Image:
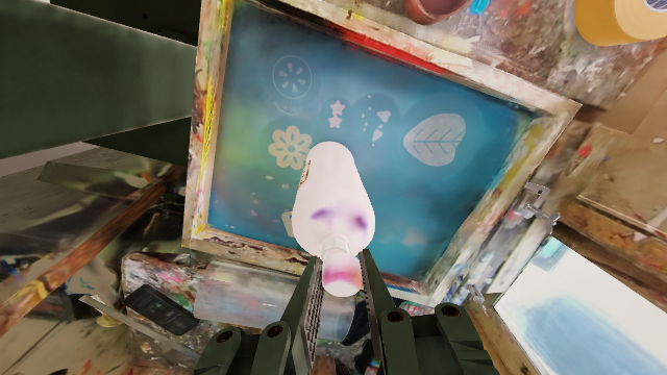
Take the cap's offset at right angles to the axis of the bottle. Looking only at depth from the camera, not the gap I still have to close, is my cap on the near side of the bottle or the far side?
It's on the near side.
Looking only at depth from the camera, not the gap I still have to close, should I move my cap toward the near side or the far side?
Toward the far side.
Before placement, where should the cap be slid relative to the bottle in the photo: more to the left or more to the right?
It should be slid more to the left.
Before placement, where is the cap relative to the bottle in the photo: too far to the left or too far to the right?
It's too far to the right.
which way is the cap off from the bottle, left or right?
right
